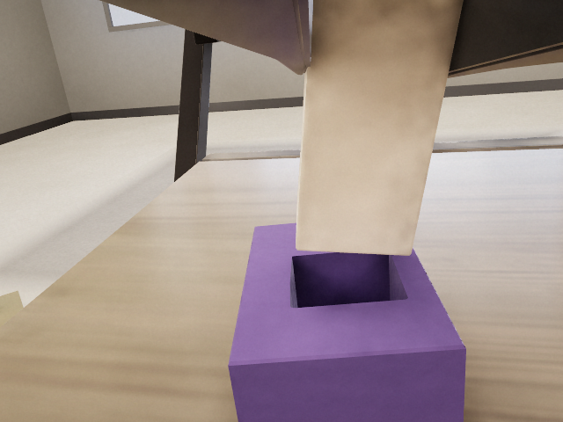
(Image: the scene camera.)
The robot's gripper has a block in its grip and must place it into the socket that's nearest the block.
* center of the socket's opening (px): (343, 275)
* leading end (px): (348, 227)
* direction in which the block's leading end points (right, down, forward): [-0.06, 0.88, 0.48]
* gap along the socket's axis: 15.1 mm
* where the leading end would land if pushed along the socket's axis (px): (351, 274)
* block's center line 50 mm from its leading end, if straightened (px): (337, 37)
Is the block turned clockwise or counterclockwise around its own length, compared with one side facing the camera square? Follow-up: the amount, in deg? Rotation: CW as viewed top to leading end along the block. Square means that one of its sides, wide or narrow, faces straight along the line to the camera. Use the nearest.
counterclockwise, 9°
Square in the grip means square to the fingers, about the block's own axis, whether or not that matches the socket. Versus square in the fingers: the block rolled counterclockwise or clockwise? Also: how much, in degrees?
clockwise, 2°
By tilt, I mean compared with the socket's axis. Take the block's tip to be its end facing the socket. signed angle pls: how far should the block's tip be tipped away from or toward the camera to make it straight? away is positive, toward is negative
-6°
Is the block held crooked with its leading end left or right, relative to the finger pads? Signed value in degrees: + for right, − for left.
-2
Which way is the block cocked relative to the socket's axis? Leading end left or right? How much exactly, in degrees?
left, 10°
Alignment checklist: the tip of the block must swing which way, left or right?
right
